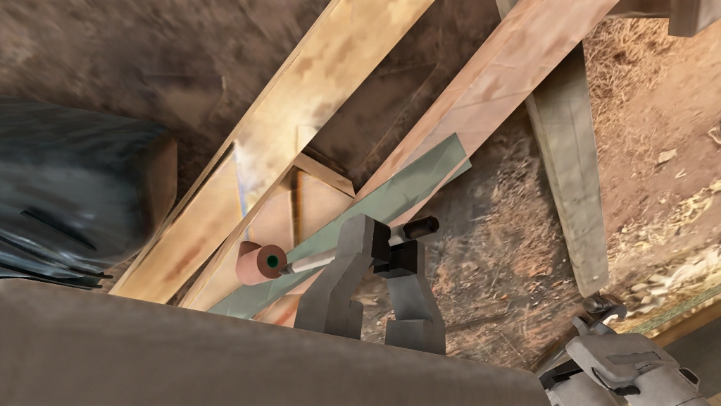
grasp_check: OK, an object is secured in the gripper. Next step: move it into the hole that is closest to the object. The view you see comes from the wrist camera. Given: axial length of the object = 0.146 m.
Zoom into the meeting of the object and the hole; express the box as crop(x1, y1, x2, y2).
crop(240, 230, 340, 330)
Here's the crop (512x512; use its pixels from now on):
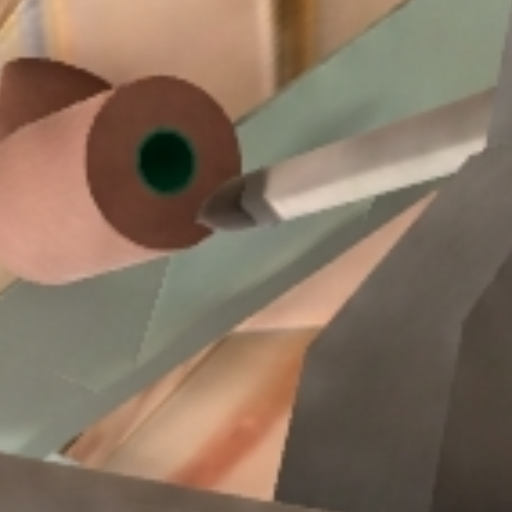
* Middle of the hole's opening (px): x=166, y=161
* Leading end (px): x=195, y=218
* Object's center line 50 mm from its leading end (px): x=358, y=167
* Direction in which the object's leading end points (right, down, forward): [-0.62, 0.31, 0.72]
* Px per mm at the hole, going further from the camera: 6.0
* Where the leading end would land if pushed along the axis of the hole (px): x=187, y=221
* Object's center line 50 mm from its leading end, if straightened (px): x=412, y=153
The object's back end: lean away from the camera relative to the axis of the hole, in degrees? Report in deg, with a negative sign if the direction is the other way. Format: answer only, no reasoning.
-10
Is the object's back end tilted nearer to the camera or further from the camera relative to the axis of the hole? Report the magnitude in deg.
Nearer, 10°
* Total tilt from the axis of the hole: 10°
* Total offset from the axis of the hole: 9.4 mm
